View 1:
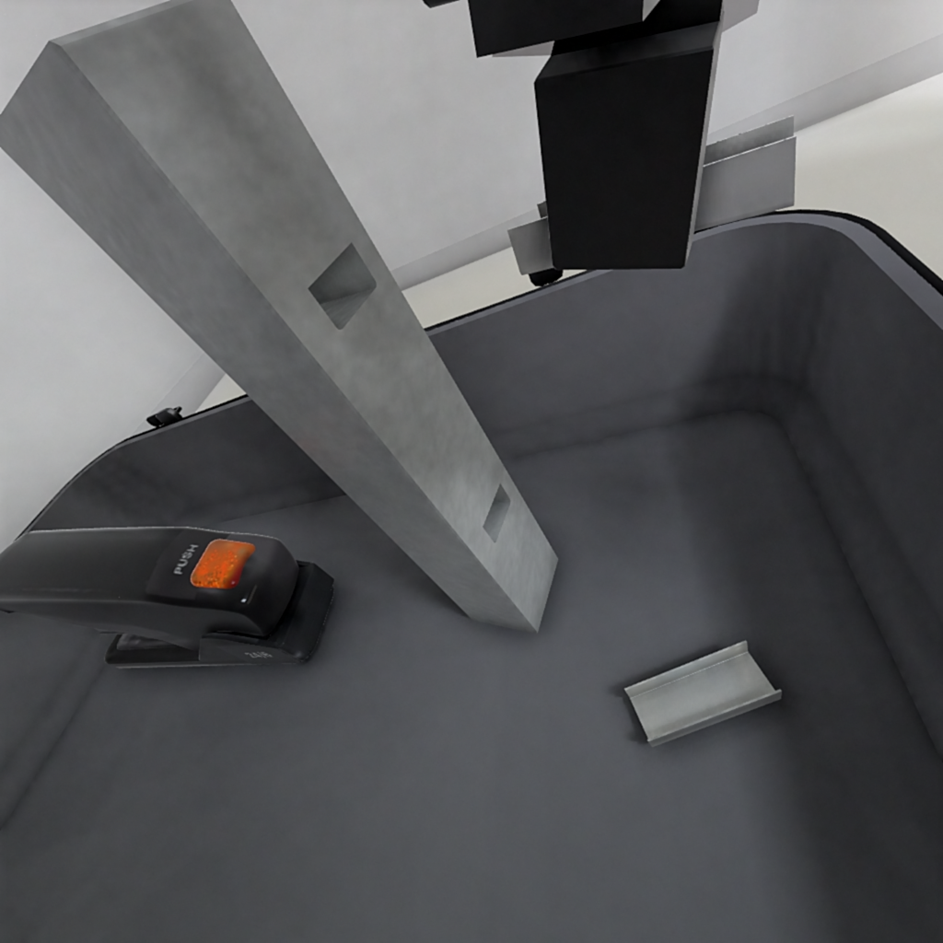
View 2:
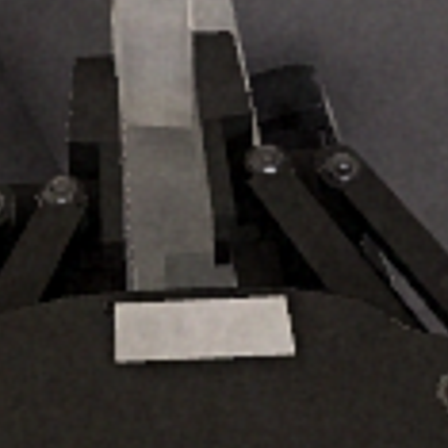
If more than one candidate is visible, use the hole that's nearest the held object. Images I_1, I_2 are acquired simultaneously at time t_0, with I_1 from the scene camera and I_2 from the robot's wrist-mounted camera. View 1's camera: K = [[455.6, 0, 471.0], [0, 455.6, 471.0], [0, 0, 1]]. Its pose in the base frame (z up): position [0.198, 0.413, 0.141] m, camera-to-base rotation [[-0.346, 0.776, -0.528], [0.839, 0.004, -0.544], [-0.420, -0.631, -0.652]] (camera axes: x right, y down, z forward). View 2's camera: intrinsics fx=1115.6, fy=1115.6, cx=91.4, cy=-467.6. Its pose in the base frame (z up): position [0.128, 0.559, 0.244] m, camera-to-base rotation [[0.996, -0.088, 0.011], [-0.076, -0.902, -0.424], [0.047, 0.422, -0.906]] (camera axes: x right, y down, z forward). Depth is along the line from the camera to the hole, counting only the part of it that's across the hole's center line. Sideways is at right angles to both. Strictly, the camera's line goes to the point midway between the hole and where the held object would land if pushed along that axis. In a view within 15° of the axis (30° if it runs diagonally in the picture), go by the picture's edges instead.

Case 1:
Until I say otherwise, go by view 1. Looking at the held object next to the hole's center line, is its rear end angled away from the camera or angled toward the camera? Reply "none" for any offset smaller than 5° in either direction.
none

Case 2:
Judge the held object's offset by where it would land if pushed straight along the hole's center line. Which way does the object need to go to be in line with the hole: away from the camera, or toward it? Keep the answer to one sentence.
It needs to go toward the camera.

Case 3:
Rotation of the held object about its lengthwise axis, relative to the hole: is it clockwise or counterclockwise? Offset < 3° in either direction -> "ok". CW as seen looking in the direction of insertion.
clockwise

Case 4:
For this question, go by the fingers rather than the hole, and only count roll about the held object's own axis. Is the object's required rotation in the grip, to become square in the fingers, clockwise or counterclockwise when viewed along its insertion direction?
Counterclockwise

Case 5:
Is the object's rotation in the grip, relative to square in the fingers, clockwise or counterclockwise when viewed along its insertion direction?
Clockwise
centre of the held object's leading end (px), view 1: [529, 239]
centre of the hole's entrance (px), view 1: [345, 286]
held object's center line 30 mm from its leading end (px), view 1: [774, 165]
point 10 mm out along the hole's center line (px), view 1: [388, 273]
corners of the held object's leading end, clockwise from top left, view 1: [507, 230], [537, 203], [549, 246], [521, 277]
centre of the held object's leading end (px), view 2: [159, 140]
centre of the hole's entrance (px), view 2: [203, 274]
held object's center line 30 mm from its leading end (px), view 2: [152, 15]
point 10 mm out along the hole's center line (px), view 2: [201, 239]
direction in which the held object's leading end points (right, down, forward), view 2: [0.06, 0.90, 0.43]
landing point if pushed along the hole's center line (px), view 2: [168, 257]
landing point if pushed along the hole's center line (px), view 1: [373, 286]
